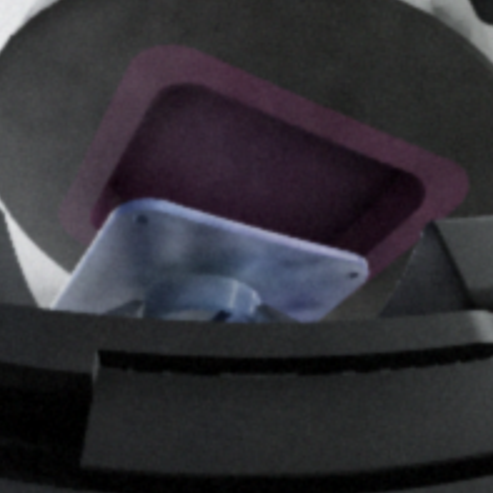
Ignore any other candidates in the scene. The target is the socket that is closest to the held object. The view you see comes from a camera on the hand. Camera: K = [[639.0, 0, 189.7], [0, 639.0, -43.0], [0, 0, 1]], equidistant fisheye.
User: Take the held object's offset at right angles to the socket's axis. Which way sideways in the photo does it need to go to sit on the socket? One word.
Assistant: right
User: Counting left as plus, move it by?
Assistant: -6.6 mm
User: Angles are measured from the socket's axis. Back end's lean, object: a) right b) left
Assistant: a
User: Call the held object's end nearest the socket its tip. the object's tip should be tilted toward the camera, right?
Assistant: yes
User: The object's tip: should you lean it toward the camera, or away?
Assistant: toward
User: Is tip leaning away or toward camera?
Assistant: away
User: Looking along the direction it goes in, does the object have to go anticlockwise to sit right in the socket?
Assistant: Yes
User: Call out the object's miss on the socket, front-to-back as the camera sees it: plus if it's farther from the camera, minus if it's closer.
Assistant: +19.7 mm
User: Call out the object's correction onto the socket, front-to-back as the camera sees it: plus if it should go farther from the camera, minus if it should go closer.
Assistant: -19.7 mm
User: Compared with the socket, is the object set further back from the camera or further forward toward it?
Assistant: Further back
